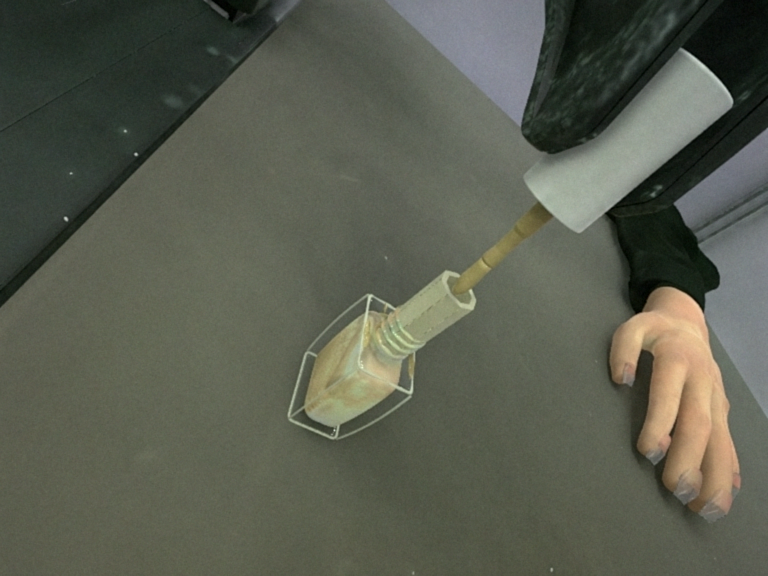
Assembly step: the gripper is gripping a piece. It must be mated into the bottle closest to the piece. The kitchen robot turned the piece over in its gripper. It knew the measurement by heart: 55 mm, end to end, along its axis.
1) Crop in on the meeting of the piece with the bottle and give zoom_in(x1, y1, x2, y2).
zoom_in(400, 210, 580, 390)
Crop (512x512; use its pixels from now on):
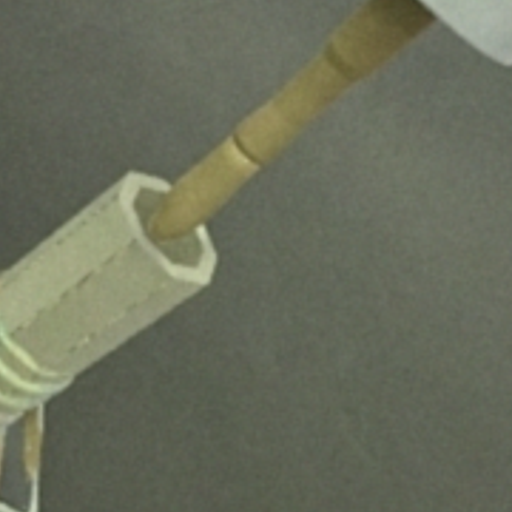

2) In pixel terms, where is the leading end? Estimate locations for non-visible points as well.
[156, 232]

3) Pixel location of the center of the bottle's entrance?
[169, 227]

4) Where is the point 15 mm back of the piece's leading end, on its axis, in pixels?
[297, 104]

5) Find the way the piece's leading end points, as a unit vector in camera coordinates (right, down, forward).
[-0.58, 0.62, 0.53]

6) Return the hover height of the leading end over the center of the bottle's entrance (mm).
2.0

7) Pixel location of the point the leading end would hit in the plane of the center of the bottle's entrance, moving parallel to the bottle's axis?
[138, 246]

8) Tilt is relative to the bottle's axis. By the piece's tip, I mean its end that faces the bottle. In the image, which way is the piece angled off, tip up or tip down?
Tip down

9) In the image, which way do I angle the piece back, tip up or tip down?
Tip up

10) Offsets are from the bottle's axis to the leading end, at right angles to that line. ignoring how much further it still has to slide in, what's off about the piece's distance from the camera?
it's too close

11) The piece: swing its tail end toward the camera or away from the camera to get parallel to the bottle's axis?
toward

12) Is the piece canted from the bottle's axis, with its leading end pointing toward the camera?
yes
